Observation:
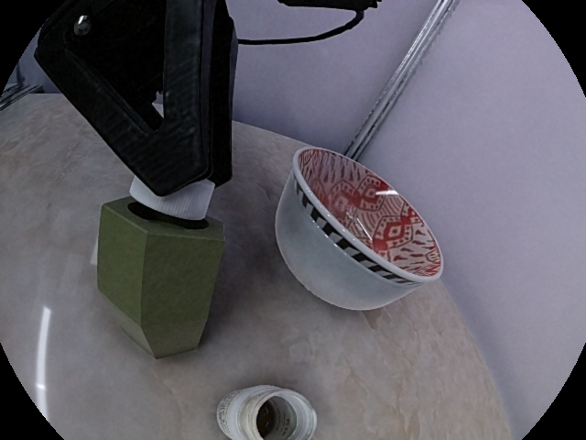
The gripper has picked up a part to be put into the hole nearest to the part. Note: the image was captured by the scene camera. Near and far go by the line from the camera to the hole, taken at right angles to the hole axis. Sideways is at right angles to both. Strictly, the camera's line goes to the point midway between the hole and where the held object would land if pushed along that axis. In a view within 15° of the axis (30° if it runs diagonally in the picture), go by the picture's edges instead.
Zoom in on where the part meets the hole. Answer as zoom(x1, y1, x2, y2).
zoom(80, 140, 250, 310)
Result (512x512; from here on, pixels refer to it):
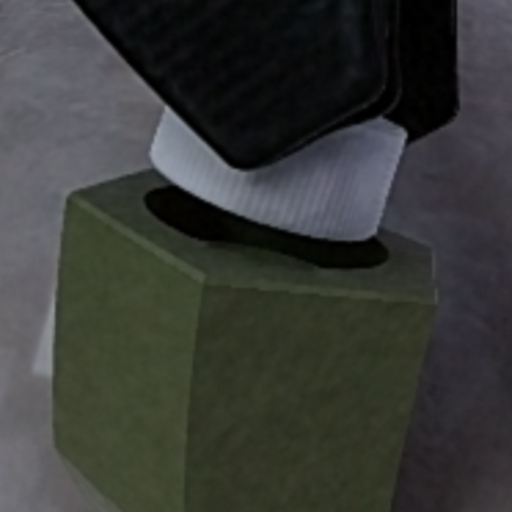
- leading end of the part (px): [263, 191]
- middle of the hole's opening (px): [267, 222]
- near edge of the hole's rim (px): [261, 259]
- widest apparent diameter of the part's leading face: 239 px
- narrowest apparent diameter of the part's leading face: 54 px
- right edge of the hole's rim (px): [388, 250]
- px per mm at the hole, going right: 8.8
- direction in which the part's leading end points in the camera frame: [-0.40, 0.91, 0.07]
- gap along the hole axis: 3.6 mm
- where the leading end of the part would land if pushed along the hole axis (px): [255, 224]

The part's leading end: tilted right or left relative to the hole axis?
left

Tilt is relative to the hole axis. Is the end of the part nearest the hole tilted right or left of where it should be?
left
